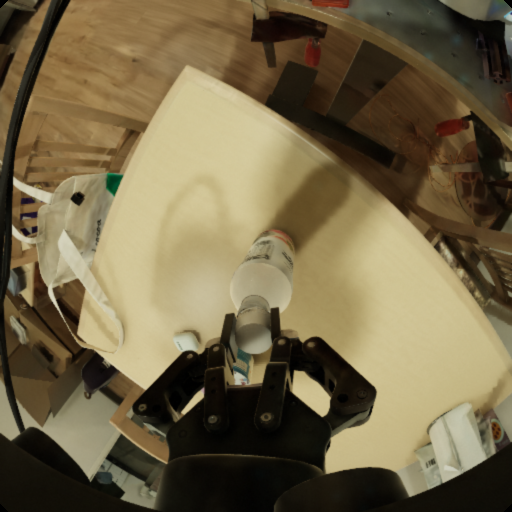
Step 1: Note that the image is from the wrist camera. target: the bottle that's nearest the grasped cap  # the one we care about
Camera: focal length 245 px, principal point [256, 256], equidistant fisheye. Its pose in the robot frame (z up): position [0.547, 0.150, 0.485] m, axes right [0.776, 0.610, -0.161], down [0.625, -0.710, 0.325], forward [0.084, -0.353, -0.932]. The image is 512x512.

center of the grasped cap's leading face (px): [255, 323]
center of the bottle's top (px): [251, 320]
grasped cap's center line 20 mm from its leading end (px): [254, 337]
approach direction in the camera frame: [0.16, -0.33, 0.93]
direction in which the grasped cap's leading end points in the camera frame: [0.05, -0.26, 0.96]
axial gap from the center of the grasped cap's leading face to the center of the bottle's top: 3.4 mm
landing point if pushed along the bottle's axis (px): [256, 321]
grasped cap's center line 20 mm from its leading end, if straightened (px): [251, 338]
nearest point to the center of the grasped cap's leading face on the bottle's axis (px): [250, 322]

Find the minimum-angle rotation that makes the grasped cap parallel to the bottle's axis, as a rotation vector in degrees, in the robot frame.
[7, -2, 0]

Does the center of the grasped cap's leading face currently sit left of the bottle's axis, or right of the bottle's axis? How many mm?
right, 4.3 mm

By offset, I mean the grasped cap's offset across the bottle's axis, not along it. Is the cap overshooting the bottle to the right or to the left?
right
